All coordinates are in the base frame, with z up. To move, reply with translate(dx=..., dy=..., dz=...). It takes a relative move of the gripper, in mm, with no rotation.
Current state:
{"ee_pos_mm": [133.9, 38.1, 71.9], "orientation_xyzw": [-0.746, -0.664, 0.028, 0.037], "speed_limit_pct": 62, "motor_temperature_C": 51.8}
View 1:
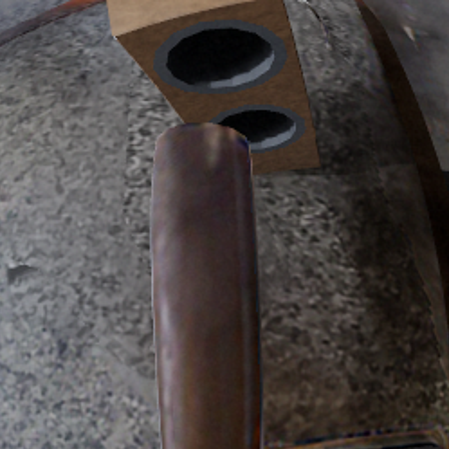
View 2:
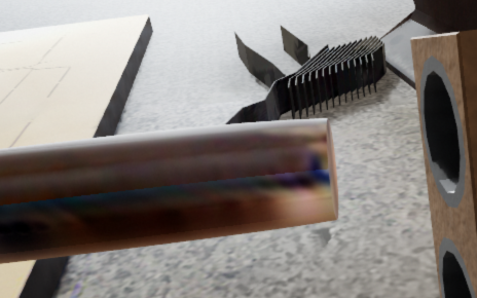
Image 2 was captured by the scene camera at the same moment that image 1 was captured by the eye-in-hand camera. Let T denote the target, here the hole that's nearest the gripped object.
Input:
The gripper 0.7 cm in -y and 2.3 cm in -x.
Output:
translate(dx=-23.0, dy=-7.0, dz=0.0)
